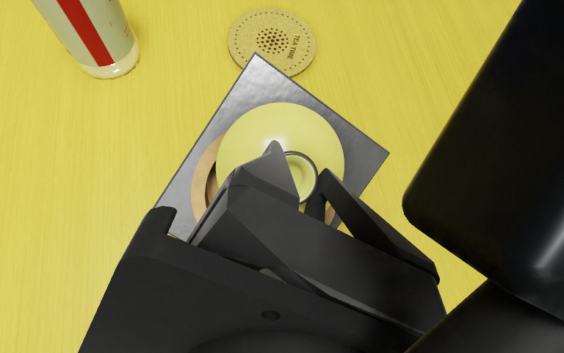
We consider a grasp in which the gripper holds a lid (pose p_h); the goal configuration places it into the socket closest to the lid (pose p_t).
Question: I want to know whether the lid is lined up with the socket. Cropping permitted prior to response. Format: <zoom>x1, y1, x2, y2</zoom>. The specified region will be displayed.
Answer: <zoom>160, 0, 470, 310</zoom>
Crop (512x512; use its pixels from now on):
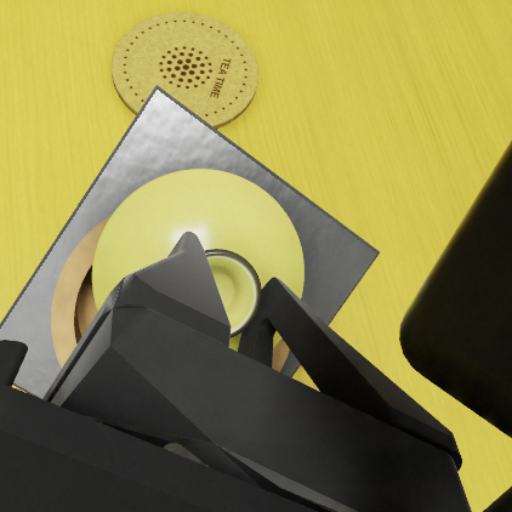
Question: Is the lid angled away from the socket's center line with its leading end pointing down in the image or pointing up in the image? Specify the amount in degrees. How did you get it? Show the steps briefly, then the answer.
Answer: Leading end at (200, 278)
10 mm back along its center line: (204, 282)
If it were straight, that would be at (205, 282)
The difference has a component of 0.1 px down in the image
At about 2.9 px/mm, that's 0.1 / 2.9 = 0.0 mm
Its back end leans asin(0.0 / 10) = 0° that way
Answer: 0 deg
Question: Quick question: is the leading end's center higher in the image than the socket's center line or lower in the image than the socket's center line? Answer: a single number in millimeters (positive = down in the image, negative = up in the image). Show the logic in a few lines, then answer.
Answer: Leading end at (200, 278), socket at (177, 321)
Gap along the axis ≈ 12.6 mm
Pushed straight in, it lands at (195, 272)
Its miss has a component of 48.5 px up in the image
Scale that way ≈ 2.56 px/mm
Offset = 48.5 / 2.56 = 18.9 mm
Answer: -18.9
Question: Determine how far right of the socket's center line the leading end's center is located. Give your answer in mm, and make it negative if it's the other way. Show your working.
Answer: Leading end at (200, 278), socket at (177, 321)
Gap along the axis ≈ 12.6 mm
Pushed straight in, it lands at (195, 272)
Its miss has a component of 18.4 px right
Scale that way ≈ 2.6 px/mm
Offset = 18.4 / 2.6 = 7.1 mm
Answer: +7.1
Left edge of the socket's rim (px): (74, 325)
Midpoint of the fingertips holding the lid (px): (223, 270)
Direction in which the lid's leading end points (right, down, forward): [-0.15, -0.19, 0.97]
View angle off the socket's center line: 15 deg
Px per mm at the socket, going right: 2.6
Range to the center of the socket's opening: 21.0 cm
